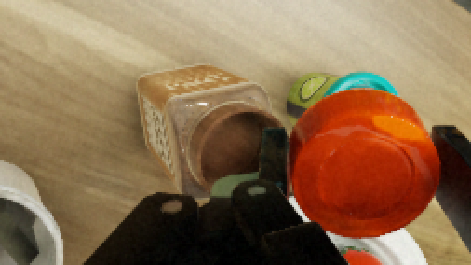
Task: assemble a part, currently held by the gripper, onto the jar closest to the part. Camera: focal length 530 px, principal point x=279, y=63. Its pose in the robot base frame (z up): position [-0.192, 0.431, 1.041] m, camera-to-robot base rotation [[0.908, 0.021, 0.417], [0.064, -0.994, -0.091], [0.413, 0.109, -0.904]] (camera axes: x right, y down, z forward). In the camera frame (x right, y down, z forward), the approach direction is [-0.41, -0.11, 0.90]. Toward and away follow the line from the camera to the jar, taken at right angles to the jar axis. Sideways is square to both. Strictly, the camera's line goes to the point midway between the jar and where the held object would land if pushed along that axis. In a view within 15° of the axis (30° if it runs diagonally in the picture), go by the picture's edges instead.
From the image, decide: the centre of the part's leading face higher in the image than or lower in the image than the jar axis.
Higher
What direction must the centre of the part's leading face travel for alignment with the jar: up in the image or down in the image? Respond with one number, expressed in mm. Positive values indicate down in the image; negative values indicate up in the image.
20.9
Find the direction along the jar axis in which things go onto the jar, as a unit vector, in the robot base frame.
[0.00, 0.00, -1.00]
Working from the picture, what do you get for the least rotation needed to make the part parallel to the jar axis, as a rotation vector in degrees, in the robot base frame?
[-17, 20, 0]
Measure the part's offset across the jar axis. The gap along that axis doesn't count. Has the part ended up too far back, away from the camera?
Yes
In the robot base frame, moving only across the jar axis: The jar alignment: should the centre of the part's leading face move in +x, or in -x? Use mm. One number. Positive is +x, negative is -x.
-21.0
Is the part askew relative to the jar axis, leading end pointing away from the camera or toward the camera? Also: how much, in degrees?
Away, 10°
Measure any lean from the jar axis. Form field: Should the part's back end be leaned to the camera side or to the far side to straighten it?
The back end should be leaned 10° to the far side.
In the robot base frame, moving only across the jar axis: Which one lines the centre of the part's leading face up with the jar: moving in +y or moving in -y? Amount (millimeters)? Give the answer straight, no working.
-y, 12.0 mm
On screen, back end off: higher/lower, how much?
Lower, 25°
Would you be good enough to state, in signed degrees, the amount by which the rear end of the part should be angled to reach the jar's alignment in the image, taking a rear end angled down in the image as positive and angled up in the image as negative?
-25°
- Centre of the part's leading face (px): x=357, y=151
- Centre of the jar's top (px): x=245, y=157
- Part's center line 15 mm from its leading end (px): x=366, y=179
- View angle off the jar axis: 26°
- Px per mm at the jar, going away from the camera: 2.4
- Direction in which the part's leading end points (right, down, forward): [-0.04, -0.38, 0.92]
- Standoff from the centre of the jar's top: 41.6 mm
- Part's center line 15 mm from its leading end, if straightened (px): x=386, y=165
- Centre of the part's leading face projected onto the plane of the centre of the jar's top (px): x=298, y=123
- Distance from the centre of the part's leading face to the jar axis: 24.2 mm
